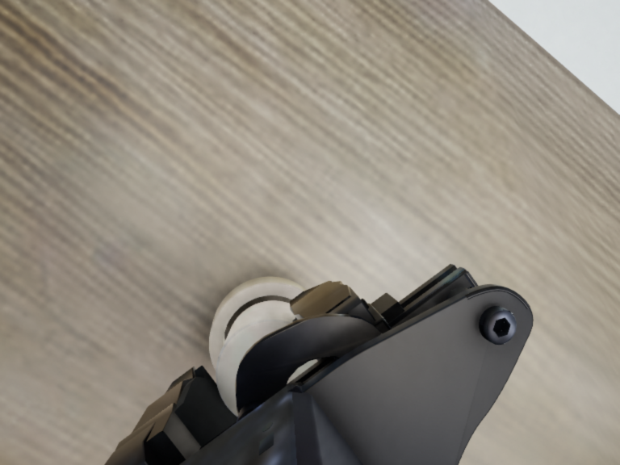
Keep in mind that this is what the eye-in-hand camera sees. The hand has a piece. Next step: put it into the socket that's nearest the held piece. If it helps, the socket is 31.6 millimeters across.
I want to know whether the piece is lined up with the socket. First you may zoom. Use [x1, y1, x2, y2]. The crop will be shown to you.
[160, 220, 360, 420]
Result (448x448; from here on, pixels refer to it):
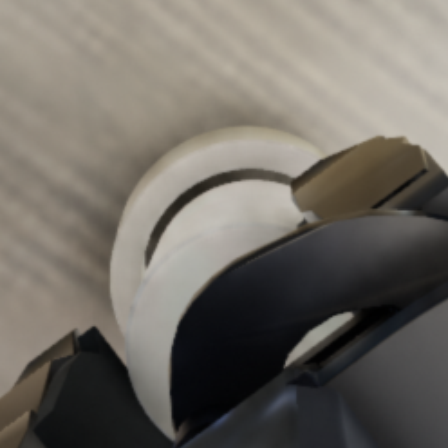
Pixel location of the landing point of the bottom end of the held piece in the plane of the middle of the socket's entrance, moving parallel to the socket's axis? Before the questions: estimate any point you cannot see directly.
(249, 264)
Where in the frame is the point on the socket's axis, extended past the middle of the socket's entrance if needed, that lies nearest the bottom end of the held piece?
(253, 294)
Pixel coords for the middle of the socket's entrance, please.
(249, 276)
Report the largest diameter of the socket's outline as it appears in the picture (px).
217 px
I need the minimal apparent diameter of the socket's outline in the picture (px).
209 px
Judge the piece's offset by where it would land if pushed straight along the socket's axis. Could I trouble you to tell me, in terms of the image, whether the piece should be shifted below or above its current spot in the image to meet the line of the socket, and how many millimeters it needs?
Below, 2 mm
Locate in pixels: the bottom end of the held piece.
(253, 282)
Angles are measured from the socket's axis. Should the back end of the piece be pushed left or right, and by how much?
Right, 4°
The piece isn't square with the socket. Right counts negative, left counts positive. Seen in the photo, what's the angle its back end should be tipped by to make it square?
-4°
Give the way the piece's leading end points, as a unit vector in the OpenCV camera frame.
[-0.05, -0.04, 1.00]
